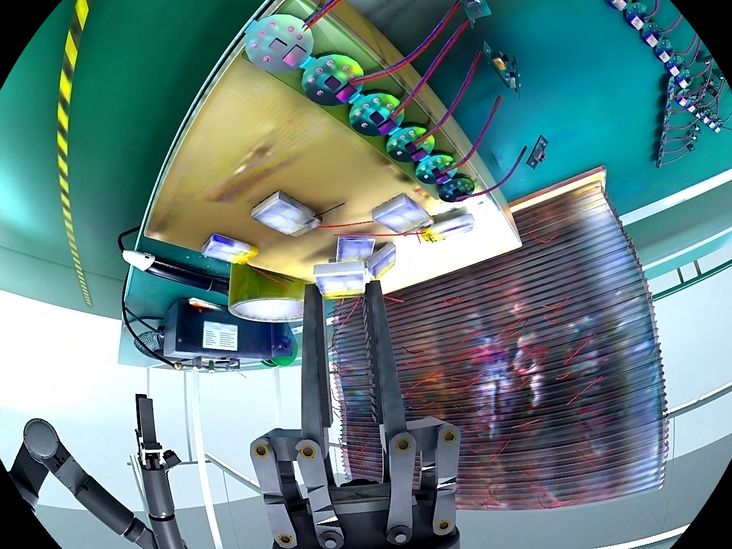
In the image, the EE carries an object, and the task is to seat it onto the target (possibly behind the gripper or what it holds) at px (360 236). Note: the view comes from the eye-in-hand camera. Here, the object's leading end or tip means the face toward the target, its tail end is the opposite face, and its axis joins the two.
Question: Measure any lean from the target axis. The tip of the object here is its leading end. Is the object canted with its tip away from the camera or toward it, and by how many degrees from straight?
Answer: Tip away from the camera, 3°

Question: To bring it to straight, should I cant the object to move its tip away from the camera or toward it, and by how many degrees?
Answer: Tip toward the camera, 3°
